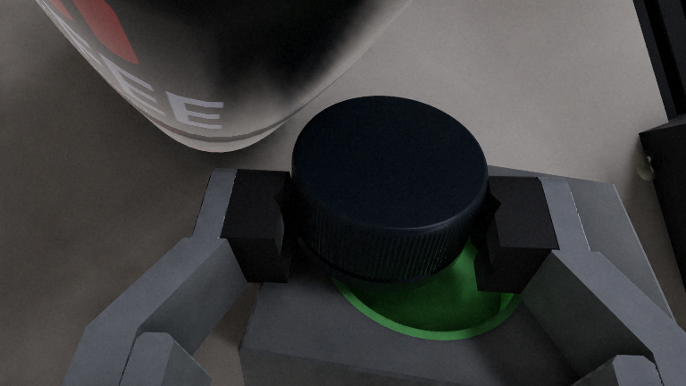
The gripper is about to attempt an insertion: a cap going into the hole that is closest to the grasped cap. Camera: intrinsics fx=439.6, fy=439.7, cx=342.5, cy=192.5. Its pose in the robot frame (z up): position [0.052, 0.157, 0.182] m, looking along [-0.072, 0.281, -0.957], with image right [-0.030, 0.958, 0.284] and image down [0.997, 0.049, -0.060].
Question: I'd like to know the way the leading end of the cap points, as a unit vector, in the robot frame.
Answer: [0.60, 0.20, -0.77]
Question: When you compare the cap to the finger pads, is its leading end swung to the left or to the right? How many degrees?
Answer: Left, 4°
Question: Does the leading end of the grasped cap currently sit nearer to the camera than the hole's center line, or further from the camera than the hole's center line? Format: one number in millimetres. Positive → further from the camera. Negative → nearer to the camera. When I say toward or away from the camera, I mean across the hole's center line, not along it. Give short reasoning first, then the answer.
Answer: Leading end at (379, 214), hole at (423, 243)
Gap along the axis ≈ 4.3 mm
Pushed straight in, it lands at (377, 226)
Its miss has a component of 3.7 px further from the camera
Scale that way ≈ 3.28 px/mm
Offset = 3.7 / 3.28 = 1.1 mm
Answer: 1.1
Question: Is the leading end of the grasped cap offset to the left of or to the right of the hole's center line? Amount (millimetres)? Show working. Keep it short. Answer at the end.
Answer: Leading end at (379, 214), hole at (423, 243)
Gap along the axis ≈ 4.3 mm
Pushed straight in, it lands at (377, 226)
Its miss has a component of 48.9 px to the left
Scale that way ≈ 4.41 px/mm
Offset = 48.9 / 4.41 = 11.1 mm
Answer: Left, 11.1 mm
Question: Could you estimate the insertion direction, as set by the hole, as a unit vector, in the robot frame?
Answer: [0.66, 0.15, -0.74]
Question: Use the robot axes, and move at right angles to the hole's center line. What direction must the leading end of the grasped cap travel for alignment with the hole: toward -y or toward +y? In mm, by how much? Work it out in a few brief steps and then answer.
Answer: Move to the right ≈ 11.1 mm, along [0.24, 0.88, 0.40]
Move further from the camera ≈ -1.1 mm, along [-0.71, 0.44, -0.54]
y: 11.1 × 0.88 + -1.1 × 0.44 = 9.3 mm
Answer: +y, 9.3 mm
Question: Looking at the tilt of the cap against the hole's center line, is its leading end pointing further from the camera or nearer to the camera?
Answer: Further
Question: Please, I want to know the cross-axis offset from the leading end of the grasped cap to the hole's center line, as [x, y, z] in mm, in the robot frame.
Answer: [3.5, 9.3, 5.0]
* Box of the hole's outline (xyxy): [329, 178, 518, 331]
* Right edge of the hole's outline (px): (519, 271)
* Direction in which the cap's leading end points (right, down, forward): [-0.05, 0.66, 0.75]
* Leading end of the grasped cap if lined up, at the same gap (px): (427, 231)
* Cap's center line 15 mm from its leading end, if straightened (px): (390, 164)
